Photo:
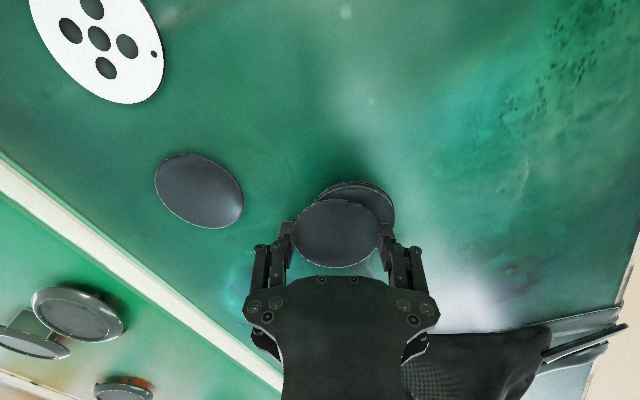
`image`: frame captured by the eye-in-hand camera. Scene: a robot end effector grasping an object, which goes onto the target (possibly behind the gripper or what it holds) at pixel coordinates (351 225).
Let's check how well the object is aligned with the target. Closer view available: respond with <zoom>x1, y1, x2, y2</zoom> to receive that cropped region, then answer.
<zoom>230, 140, 440, 350</zoom>
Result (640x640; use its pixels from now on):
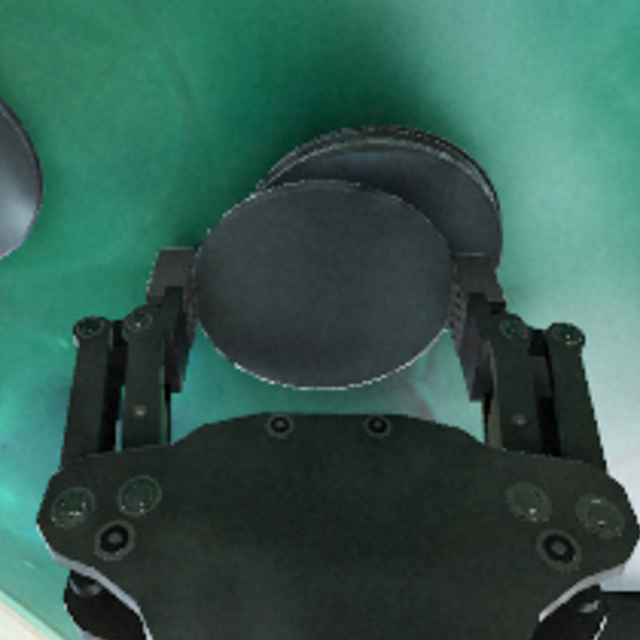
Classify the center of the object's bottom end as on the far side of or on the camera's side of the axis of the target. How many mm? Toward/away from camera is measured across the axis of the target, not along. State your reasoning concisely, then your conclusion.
Leading end at [322, 290], target at [369, 260]
Gap along the axis ≈ 4.1 mm
Pushed straight on, it lands at [321, 279]
Its miss has a component of 16.0 px away from the camera
Scale that way ≈ 3.14 px/mm
Offset = 16.0 / 3.14 = 5.1 mm
Answer: 5.1 mm to the far side
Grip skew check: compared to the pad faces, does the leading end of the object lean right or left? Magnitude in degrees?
Can't tell exactly from this view: somewhere between 45° left and 8° right. A closer look or another angle would help.
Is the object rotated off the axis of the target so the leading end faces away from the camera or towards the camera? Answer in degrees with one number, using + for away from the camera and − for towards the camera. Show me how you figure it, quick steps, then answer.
Leading end at [322, 290]
10 mm back along its center line: [323, 319]
If it were straight, that would be at [322, 320]
The difference has a component of 0.7 px towards the camera
At about 3.17 px/mm, that's 0.7 / 3.17 = 0.2 mm
Its rear end leans asin(0.2 / 10) = 1° that way, so its leading end points away from the camera
Answer: 1
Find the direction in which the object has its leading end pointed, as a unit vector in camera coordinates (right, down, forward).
[0.03, -0.53, 0.85]
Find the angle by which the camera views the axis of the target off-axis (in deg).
40
